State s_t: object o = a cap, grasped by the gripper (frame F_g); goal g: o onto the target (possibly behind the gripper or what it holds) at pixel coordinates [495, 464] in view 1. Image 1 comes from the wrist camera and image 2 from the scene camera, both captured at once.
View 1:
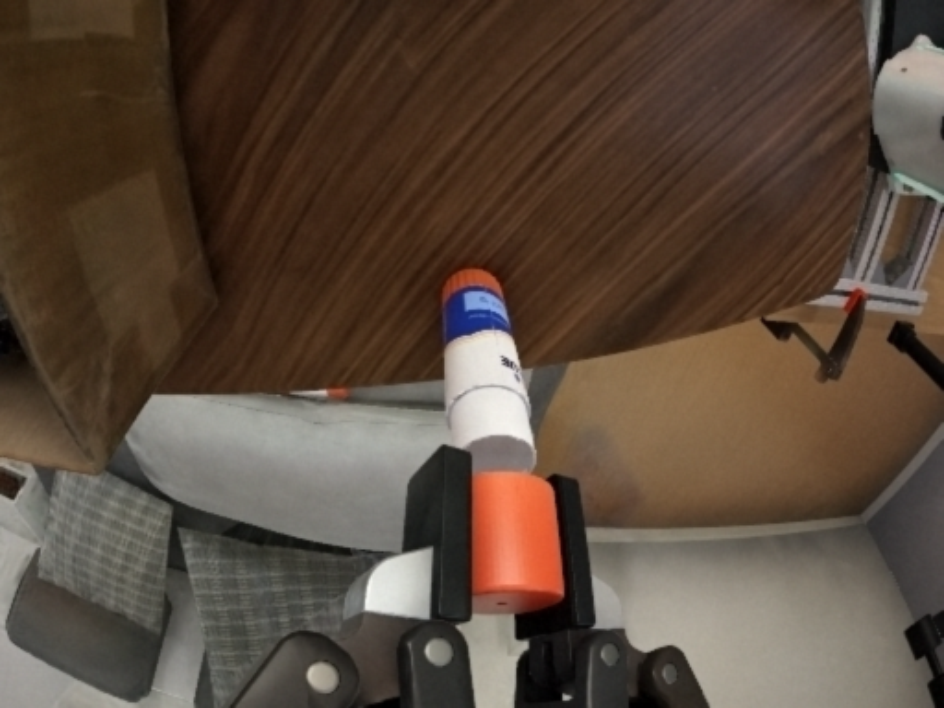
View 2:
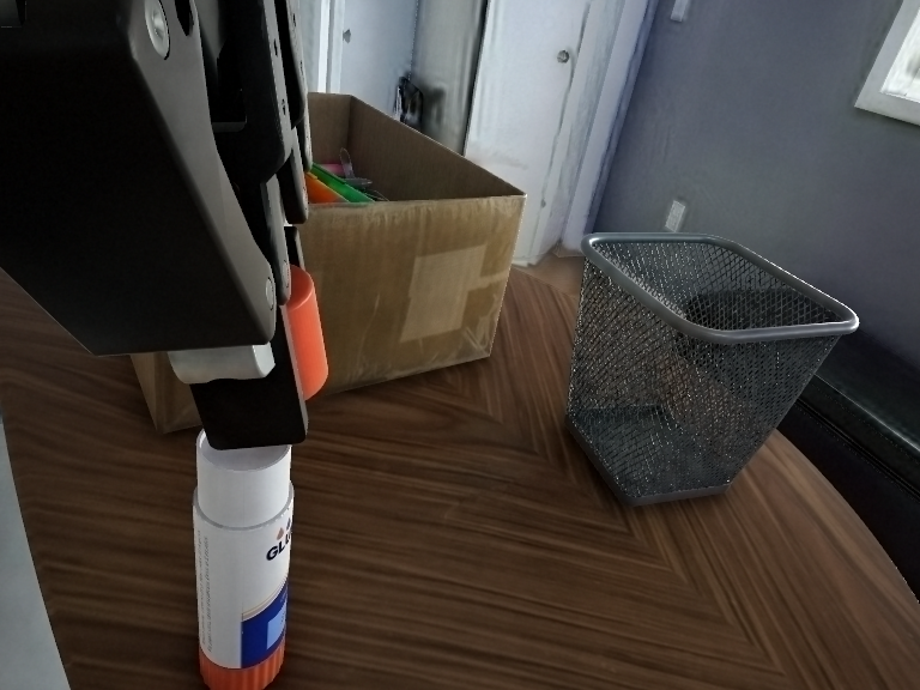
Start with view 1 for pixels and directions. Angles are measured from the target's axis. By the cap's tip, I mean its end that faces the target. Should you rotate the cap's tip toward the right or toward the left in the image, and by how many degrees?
Toward the left, 4.0°

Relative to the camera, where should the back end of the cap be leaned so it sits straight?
Toward the camera

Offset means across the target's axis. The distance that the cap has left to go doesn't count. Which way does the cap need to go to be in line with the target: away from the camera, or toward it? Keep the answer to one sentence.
It needs to go away from the camera.
